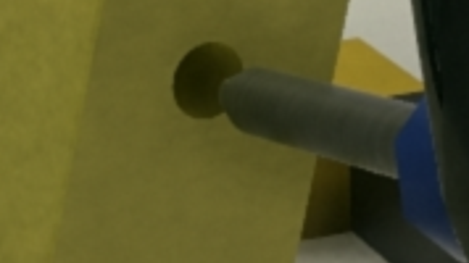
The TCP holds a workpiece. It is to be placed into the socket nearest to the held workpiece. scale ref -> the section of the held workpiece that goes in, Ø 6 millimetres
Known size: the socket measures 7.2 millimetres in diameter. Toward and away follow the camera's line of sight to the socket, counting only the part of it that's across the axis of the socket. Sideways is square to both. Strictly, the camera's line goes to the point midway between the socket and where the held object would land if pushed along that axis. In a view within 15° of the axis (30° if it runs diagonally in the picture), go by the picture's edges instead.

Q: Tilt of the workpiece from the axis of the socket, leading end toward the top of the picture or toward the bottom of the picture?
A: down
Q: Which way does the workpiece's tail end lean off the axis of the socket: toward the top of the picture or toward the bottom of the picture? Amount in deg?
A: up, 7 degrees
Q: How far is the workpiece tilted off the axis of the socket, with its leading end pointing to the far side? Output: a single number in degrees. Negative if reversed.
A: +10
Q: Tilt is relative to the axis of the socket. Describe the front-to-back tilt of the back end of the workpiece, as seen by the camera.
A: Leaning toward the camera
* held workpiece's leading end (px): (232, 94)
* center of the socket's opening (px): (208, 80)
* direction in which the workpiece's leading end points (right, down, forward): [-0.31, -0.03, 0.95]
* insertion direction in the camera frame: [-0.39, -0.21, 0.90]
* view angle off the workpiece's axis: 26 degrees
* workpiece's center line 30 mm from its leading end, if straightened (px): (421, 205)
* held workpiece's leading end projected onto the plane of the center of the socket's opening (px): (210, 81)
